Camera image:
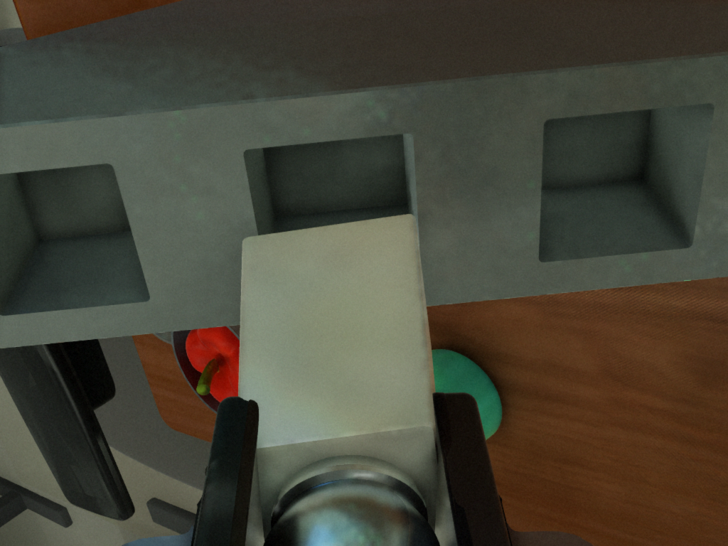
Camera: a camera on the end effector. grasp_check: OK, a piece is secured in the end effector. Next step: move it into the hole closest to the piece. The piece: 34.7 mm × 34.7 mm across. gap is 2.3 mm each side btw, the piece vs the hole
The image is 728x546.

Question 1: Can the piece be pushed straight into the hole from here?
No. Twist the piece 3 degrees clockwise, as seen from its back end. Then slide it straight in.
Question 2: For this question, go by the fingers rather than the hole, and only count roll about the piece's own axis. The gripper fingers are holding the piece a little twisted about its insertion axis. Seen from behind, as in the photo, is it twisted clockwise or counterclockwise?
Counterclockwise
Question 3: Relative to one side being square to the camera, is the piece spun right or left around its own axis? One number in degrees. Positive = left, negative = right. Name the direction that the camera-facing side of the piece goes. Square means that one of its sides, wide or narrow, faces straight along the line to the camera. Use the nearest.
+7
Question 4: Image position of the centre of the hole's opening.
(336, 215)
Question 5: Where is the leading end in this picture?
(341, 295)
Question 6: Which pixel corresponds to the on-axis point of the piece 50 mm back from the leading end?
(347, 474)
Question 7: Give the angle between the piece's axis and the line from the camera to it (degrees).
35 degrees
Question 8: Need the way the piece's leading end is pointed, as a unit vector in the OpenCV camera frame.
[-0.04, -0.54, 0.84]
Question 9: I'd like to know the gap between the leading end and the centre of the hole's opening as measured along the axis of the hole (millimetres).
33.3 mm
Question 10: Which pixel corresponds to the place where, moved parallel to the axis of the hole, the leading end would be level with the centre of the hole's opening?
(337, 216)
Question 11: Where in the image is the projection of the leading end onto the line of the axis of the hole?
(339, 294)
